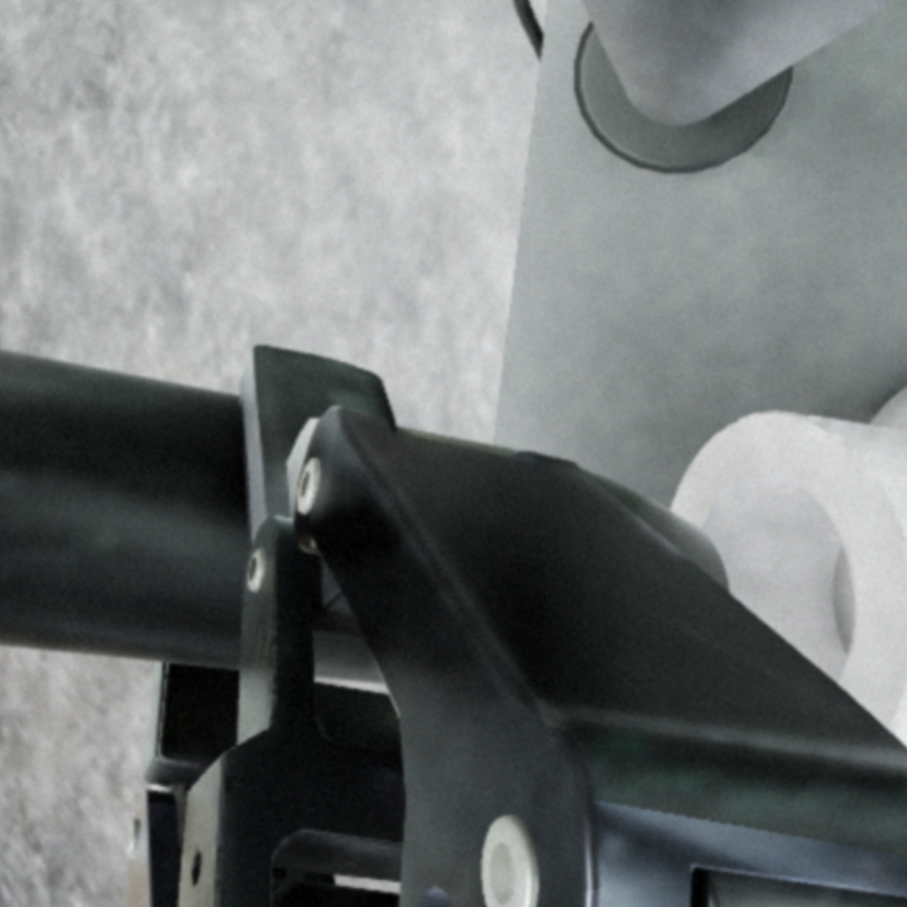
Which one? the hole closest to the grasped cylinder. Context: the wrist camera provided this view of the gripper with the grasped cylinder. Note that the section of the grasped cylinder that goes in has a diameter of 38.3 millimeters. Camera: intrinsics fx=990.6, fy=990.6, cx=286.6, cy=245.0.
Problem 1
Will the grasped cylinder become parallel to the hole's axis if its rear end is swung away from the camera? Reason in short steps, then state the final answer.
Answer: If it were straight, the grasped cylinder would be seen about 55° from end-on
It's seen about 49° from end-on
Its rear end leans 55 - 49 = 6° towards the camera, so its leading end points away from the camera
Answer: Yes
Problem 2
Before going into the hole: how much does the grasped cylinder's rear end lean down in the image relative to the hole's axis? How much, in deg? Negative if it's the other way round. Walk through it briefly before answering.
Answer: Leading end at [683, 593]
50 mm back along its center line: [431, 557]
If it were straight, that would be at [417, 563]
The difference has a component of 7.8 px up in the image
At about 6.39 px/mm, that's 7.8 / 6.39 = 1.2 mm
Its rear end leans asin(1.2 / 50) = 1° that way, so its leading end points down in the image
Answer: -1
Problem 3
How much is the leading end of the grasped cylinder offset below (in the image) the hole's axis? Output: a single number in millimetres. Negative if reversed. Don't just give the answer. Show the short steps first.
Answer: Leading end at [683, 593], hole at [765, 590]
Gap along the axis ≈ 17.1 mm
Pushed straight in, it lands at [767, 603]
Its miss has a component of 13.1 px down in the image
Scale that way ≈ 5.85 px/mm
Offset = 13.1 / 5.85 = 2.2 mm
Answer: +2.2
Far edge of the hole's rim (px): [693, 582]
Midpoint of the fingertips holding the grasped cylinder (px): [263, 475]
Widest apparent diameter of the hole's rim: 245 px
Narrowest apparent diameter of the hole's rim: 160 px
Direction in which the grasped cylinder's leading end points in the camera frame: [0.93, 0.22, 0.29]
